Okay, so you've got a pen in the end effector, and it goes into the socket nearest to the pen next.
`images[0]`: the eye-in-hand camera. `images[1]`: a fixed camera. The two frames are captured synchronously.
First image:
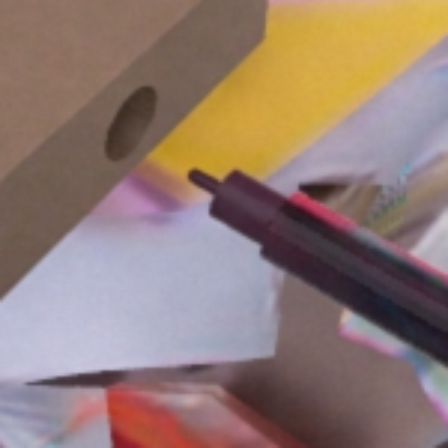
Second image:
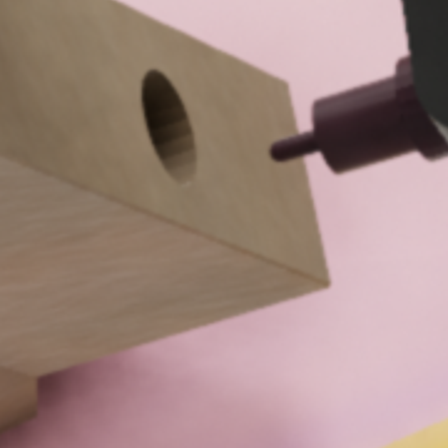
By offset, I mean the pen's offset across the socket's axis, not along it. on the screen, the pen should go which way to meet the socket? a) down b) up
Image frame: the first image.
b
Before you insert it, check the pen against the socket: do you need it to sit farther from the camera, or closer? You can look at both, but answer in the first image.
Closer
